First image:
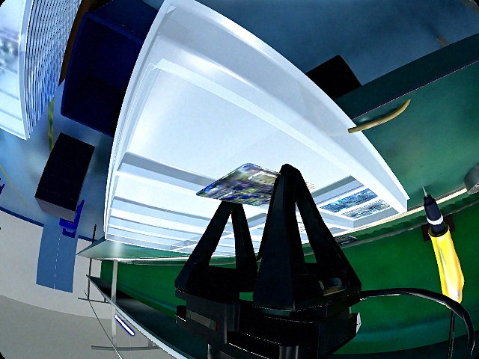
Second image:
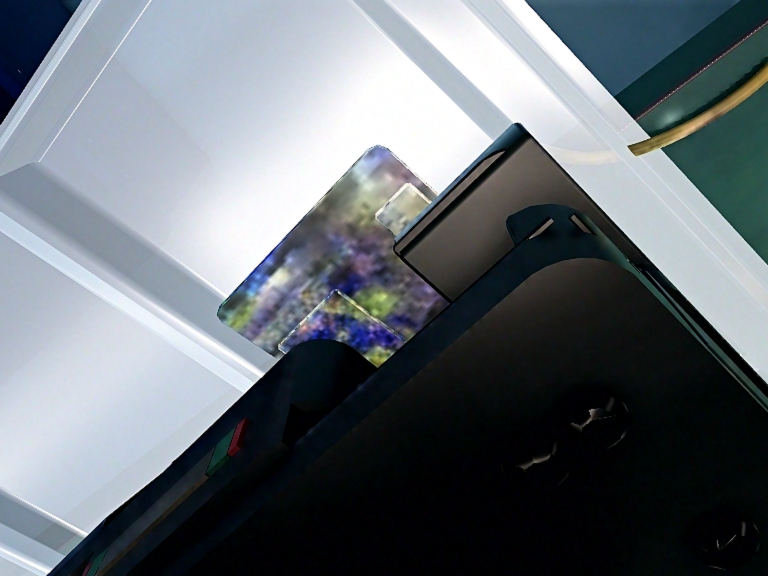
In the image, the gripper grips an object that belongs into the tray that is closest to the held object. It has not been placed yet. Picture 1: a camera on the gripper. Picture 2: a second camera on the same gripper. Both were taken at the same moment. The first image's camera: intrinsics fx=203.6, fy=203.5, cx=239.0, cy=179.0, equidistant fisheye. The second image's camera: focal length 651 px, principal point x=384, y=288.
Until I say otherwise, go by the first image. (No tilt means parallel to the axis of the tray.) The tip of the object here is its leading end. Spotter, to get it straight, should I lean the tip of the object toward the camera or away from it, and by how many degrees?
Away from the camera, 5°

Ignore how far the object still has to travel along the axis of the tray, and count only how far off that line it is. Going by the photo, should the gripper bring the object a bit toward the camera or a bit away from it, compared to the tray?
A bit toward the camera, 7.8 mm.
